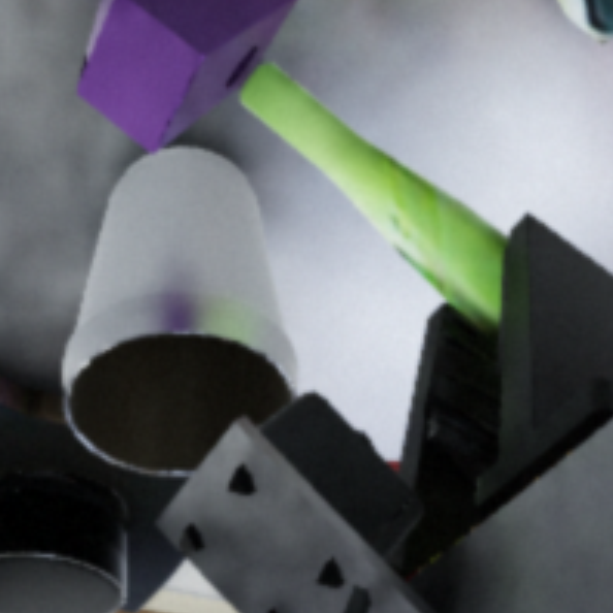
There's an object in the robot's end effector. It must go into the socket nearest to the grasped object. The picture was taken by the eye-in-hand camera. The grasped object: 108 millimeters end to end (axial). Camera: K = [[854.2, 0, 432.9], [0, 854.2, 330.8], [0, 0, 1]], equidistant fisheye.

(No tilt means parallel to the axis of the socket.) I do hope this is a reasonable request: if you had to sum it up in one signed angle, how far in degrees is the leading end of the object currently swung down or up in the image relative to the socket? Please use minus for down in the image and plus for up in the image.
+2°

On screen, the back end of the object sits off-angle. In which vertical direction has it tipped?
Down

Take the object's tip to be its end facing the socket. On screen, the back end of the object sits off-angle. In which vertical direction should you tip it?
Up
